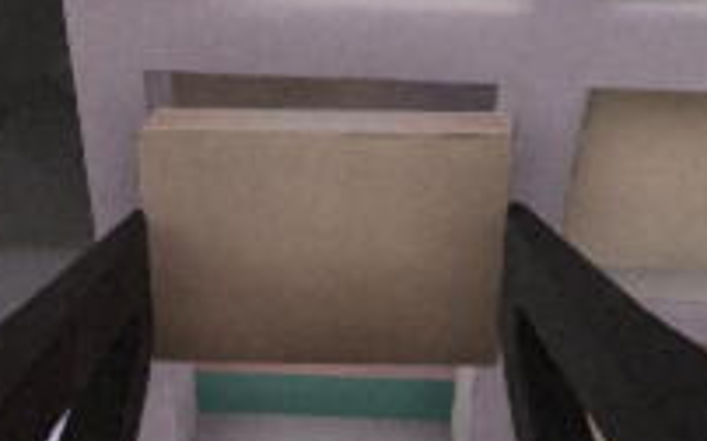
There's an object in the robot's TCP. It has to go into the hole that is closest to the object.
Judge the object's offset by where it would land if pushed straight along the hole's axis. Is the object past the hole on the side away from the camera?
Yes

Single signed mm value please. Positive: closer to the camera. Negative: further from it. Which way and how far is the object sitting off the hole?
-2.5

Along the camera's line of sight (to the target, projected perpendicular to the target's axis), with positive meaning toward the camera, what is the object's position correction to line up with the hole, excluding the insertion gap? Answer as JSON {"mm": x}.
{"mm": 2.5}

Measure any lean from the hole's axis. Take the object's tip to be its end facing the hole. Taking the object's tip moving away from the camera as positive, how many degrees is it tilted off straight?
11°

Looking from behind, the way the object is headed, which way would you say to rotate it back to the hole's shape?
Clockwise.
